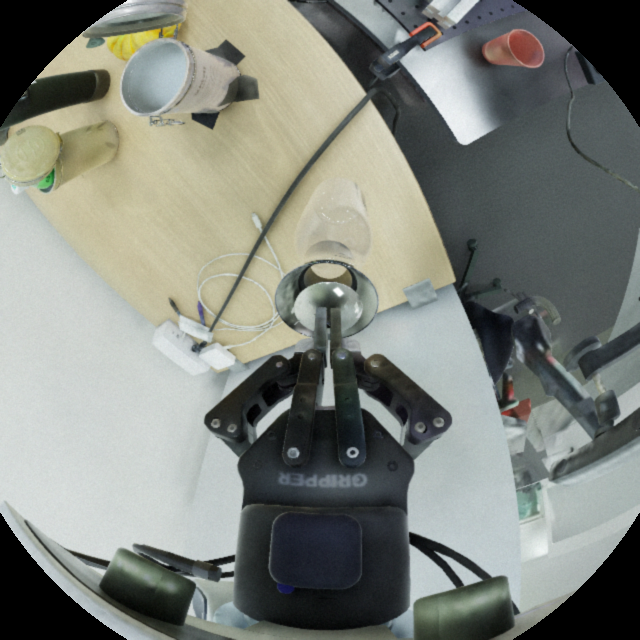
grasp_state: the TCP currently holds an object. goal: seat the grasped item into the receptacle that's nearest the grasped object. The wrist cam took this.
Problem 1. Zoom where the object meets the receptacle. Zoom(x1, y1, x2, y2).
zoom(240, 210, 410, 380)
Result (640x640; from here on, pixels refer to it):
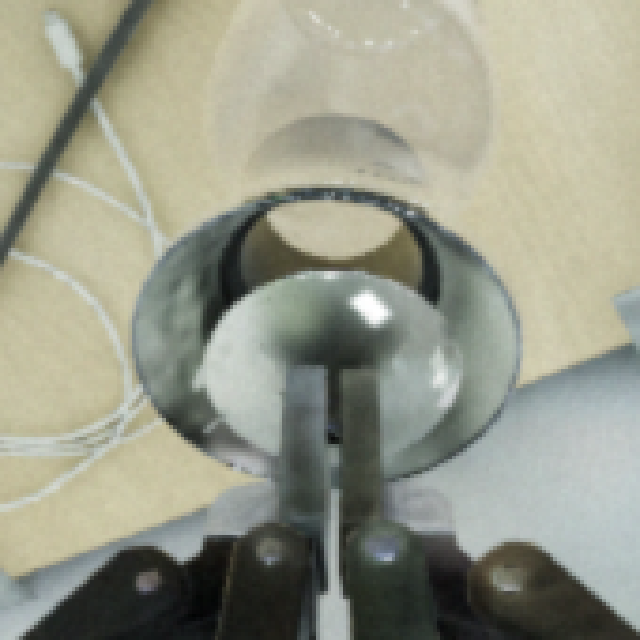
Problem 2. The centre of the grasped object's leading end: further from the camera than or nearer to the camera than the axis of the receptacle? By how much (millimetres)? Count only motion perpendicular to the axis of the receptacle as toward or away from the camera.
4 mm nearer
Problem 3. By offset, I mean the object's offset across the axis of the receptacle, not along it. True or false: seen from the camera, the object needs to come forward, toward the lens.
False
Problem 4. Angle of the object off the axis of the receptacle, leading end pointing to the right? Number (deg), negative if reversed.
-4
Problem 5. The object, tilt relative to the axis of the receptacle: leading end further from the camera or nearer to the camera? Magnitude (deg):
1° further
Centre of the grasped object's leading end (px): [332, 352]
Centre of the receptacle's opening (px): [327, 360]
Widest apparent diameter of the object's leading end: 217 px
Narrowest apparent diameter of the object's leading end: 165 px
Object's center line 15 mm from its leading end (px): [333, 403]
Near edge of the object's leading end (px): [339, 263]
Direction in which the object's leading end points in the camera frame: [0.01, -0.70, 0.72]
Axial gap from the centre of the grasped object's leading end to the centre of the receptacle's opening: 2 mm
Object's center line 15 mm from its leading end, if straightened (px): [328, 404]
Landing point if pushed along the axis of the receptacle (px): [333, 345]
